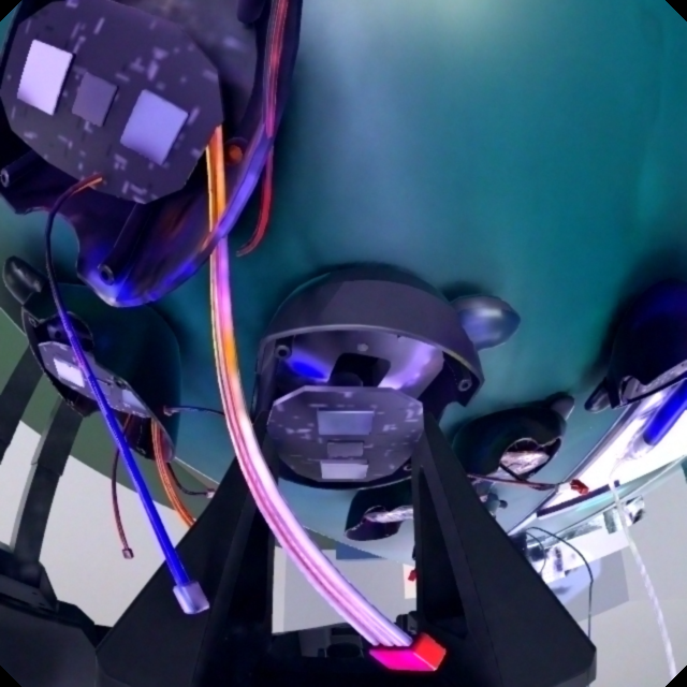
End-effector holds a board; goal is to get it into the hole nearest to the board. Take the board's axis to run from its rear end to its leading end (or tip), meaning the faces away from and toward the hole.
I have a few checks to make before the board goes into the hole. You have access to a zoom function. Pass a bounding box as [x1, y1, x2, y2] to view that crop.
[210, 260, 440, 490]
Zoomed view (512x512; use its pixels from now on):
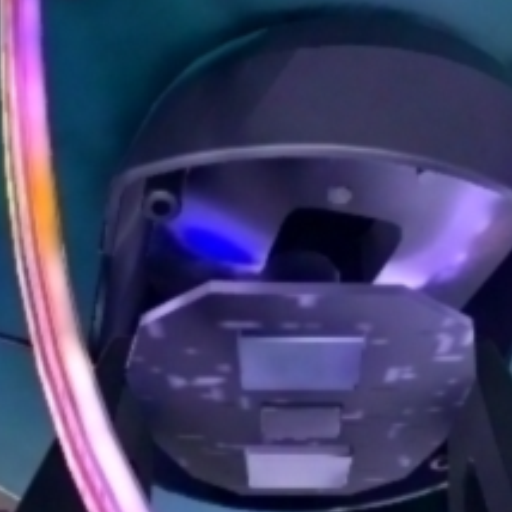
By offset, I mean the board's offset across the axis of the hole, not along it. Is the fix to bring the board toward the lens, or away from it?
Away from the lens, 13 mm.
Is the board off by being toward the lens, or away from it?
Toward the lens, 13 mm.
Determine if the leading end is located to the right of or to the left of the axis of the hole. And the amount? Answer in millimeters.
left, 5 mm
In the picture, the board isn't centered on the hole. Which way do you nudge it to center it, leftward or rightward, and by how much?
Rightward, 5 mm
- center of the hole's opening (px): (332, 251)
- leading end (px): (298, 269)
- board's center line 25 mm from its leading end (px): (300, 426)
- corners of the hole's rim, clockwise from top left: (291, 201), (412, 225), (367, 292), (258, 274)
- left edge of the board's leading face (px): (258, 270)
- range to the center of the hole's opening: 12.6 cm
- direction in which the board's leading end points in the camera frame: [-0.01, -0.75, 0.66]
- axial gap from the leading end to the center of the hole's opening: 13 mm
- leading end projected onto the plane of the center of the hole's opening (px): (298, 203)
